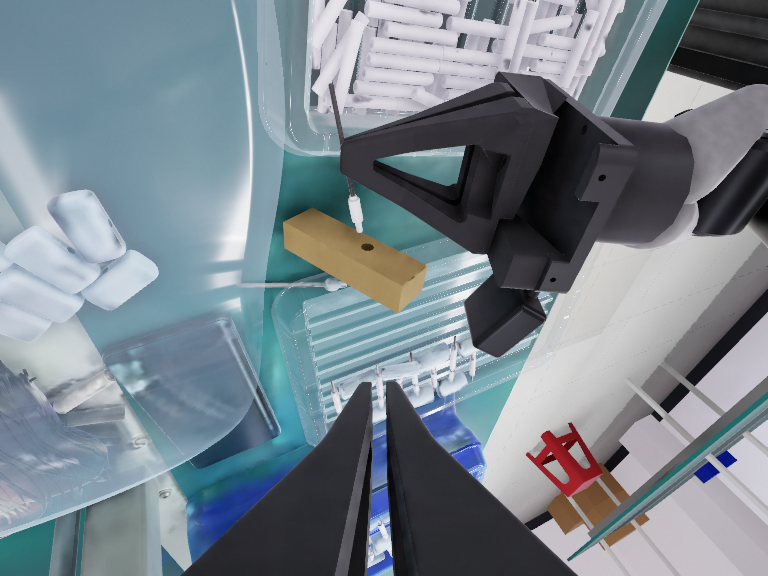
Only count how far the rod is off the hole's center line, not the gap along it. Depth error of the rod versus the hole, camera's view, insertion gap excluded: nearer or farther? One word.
farther
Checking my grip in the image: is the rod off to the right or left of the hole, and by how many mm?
Left, 4.7 mm
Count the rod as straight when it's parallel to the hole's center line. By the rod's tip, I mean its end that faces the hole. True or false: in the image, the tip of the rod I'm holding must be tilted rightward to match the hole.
False
